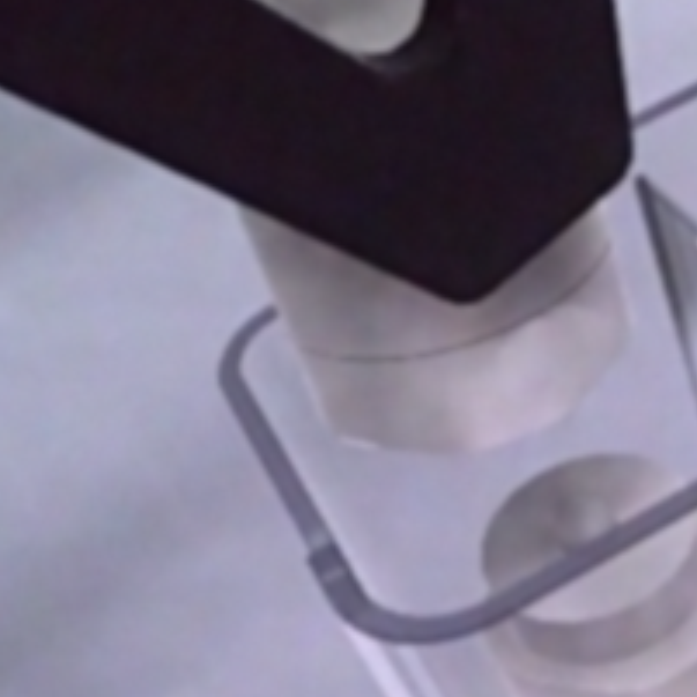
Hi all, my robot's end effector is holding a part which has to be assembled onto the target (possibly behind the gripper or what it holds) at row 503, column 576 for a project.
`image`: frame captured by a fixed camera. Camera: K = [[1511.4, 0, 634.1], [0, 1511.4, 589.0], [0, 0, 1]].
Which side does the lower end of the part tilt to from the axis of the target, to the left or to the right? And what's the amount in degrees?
4 degrees left
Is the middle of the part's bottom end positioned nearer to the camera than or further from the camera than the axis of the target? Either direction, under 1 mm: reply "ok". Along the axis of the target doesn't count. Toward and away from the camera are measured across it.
ok
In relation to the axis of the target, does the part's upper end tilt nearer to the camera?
No
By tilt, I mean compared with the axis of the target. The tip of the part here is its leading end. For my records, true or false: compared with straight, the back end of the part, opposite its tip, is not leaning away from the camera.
False
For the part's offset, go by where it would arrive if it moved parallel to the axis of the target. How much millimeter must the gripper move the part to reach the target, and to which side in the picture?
3.1 mm to the right
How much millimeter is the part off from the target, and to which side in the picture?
3.1 mm to the left
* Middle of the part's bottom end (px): (476, 363)
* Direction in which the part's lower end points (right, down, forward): [0.22, 0.76, 0.61]
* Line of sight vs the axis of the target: 46 degrees
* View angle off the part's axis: 62 degrees
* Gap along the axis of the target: 17.6 mm
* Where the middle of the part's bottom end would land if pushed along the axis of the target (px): (542, 521)
